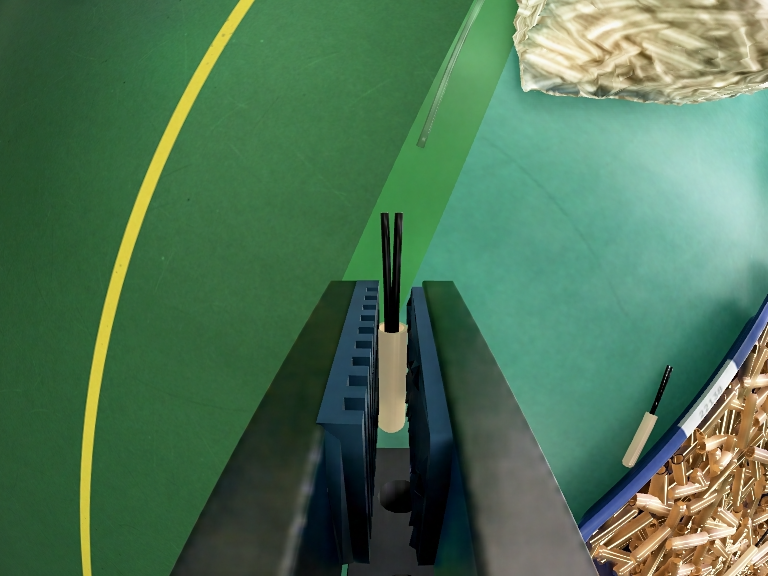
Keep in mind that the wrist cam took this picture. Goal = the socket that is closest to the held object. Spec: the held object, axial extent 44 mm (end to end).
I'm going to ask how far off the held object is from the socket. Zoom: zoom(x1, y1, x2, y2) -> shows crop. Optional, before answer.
zoom(200, 250, 520, 570)
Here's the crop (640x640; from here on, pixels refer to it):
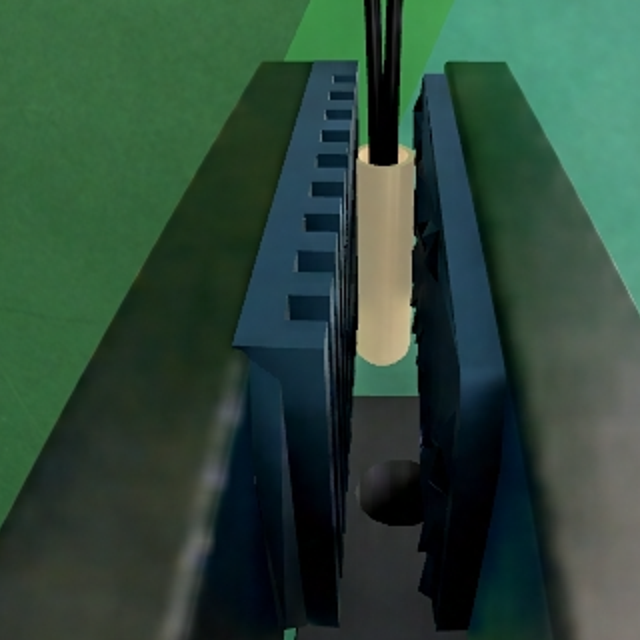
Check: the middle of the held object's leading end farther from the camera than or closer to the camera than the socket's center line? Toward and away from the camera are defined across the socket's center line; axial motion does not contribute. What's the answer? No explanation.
closer
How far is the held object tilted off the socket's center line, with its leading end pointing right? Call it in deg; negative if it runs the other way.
0.4
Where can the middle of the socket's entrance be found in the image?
[400, 492]
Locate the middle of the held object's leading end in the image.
[382, 354]
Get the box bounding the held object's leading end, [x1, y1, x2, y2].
[355, 338, 409, 371]
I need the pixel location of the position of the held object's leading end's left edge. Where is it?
[354, 353]
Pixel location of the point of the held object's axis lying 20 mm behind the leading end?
[383, 184]
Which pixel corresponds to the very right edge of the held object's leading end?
[409, 354]
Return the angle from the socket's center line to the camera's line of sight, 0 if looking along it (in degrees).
41.1
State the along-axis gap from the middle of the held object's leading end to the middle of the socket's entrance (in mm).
25.8
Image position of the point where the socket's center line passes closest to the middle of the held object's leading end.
[407, 336]
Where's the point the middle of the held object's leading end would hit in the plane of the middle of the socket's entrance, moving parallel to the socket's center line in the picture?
[379, 510]
